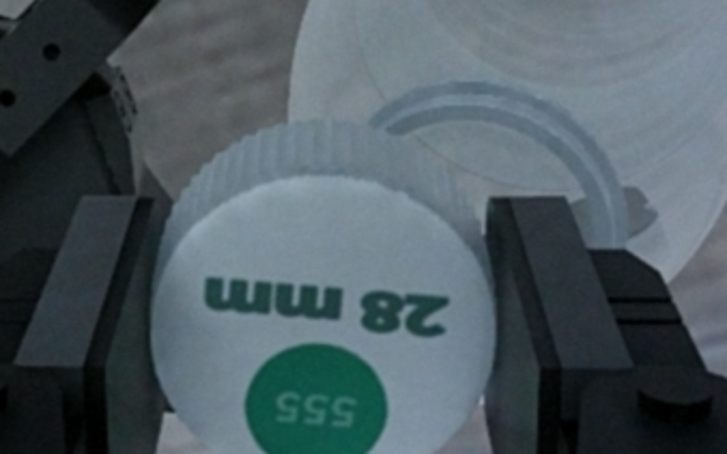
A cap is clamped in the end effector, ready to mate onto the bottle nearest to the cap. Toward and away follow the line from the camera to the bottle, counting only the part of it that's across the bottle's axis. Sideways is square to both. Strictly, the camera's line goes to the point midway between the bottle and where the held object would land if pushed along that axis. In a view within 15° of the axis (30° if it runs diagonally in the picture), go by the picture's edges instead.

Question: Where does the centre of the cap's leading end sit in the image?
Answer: [322, 275]

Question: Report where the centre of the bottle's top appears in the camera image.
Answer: [455, 285]

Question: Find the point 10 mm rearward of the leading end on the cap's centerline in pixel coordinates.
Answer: [323, 319]

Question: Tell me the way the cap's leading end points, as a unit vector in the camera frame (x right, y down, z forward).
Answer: [0.03, -0.26, 0.96]

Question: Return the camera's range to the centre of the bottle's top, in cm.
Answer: 17.4 cm

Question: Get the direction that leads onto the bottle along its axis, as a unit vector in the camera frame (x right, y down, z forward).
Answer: [0.24, -0.27, 0.93]

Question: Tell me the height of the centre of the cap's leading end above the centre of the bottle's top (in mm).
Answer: 11 mm

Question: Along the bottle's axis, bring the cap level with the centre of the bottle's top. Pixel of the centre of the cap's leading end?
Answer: [346, 231]

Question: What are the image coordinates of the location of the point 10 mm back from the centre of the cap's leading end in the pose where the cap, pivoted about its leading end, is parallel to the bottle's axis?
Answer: [299, 319]

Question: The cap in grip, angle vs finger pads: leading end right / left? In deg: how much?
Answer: 0 deg

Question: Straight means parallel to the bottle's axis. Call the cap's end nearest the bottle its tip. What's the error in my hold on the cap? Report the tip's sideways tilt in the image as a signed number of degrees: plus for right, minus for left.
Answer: -11°

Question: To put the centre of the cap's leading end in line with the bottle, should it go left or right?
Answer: Right

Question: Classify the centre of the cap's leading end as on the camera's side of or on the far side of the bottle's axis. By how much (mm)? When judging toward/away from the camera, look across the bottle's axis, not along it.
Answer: Camera's side, 1 mm

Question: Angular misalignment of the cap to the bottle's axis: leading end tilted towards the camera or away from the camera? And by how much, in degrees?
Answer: Away, 5 deg

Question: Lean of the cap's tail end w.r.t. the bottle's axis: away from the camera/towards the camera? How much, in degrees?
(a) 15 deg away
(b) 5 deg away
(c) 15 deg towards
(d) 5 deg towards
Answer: d
